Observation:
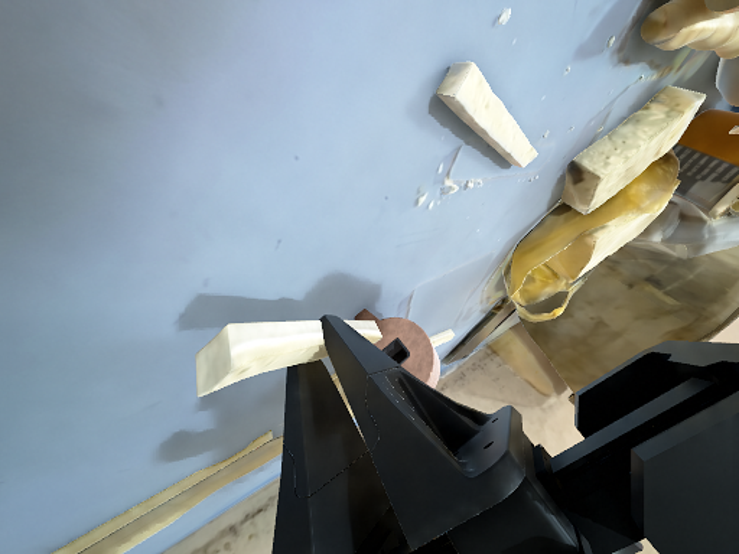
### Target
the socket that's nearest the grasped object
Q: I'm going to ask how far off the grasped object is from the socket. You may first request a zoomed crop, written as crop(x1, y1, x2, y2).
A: crop(270, 230, 440, 400)
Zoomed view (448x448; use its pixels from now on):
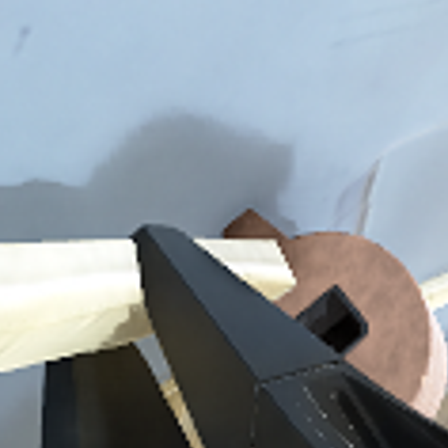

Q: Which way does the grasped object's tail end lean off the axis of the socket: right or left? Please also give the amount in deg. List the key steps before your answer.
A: Leading end at (261, 279)
50 mm back along its center line: (130, 298)
If it were straight, that would be at (166, 203)
The difference has a component of 36.8 px left
At about 5.52 px/mm, that's 36.8 / 5.52 = 6.7 mm
Its tail end leans asin(6.7 / 50) = 8° that way, so its leading end points right
So: 8 deg left

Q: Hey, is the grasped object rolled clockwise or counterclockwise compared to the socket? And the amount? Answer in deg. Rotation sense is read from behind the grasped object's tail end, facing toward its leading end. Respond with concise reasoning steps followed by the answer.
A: Across its leading end, its midline runs from (249, 257) to (273, 302)
Matched to the socket, that would run from (245, 259) to (277, 299)
So it's rolled about 11° clockwise
So: 11 deg clockwise

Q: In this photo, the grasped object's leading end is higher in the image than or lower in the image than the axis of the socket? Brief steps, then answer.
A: Leading end at (261, 279), socket at (321, 334)
Gap along the axis ≈ 35.9 mm
Pushed straight in, it lands at (303, 313)
Its miss has a component of 22.3 px up in the image
Scale that way ≈ 3.85 px/mm
Offset = 22.3 / 3.85 = 5.8 mm
So: Higher

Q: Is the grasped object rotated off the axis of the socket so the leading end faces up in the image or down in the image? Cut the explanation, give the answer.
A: Up

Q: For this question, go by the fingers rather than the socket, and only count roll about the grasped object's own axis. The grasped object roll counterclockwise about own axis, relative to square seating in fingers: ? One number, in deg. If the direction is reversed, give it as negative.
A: -7
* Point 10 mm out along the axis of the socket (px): (311, 327)
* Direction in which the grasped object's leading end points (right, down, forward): [0.42, 0.13, 0.90]
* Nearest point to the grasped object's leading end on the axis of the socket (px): (281, 303)
